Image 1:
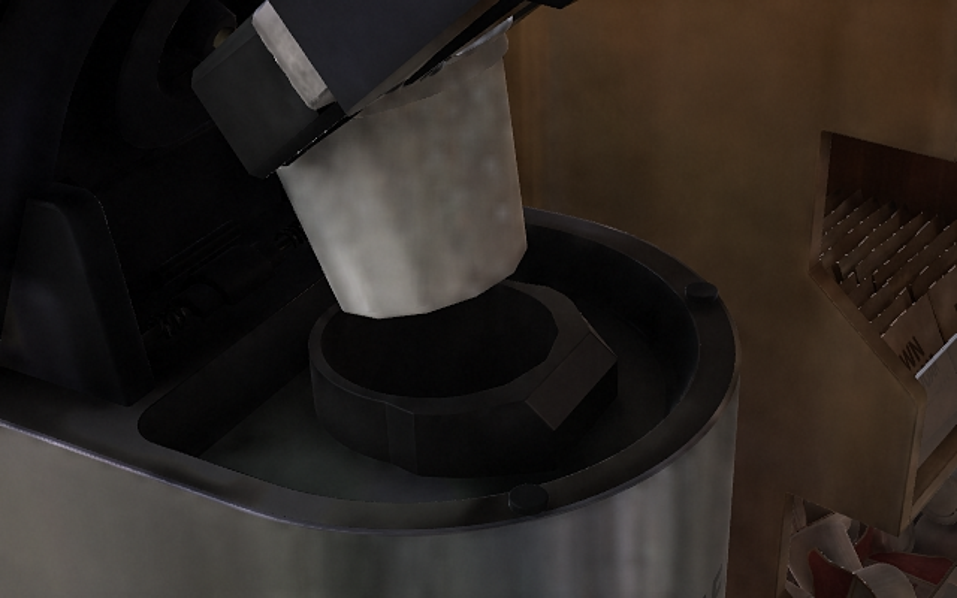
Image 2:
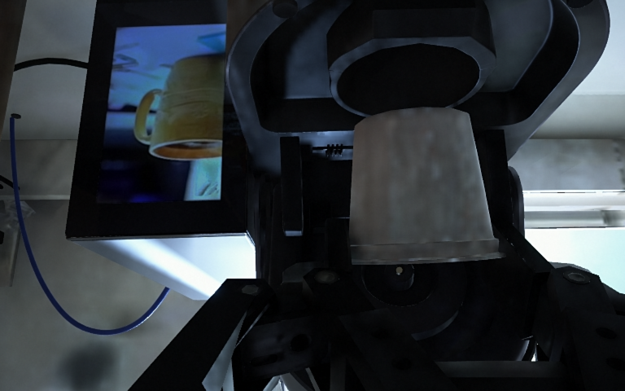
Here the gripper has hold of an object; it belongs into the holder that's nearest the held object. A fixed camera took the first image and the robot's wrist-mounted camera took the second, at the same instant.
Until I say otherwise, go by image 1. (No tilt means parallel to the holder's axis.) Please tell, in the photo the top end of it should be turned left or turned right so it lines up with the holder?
right
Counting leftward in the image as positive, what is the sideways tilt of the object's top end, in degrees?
12°
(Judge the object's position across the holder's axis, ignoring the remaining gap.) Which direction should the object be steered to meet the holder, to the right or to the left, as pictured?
It should be steered to the right.
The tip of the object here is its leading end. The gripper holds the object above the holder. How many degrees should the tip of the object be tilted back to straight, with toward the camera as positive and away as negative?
-7°
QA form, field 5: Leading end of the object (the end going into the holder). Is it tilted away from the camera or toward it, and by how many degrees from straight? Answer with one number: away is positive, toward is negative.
-7°
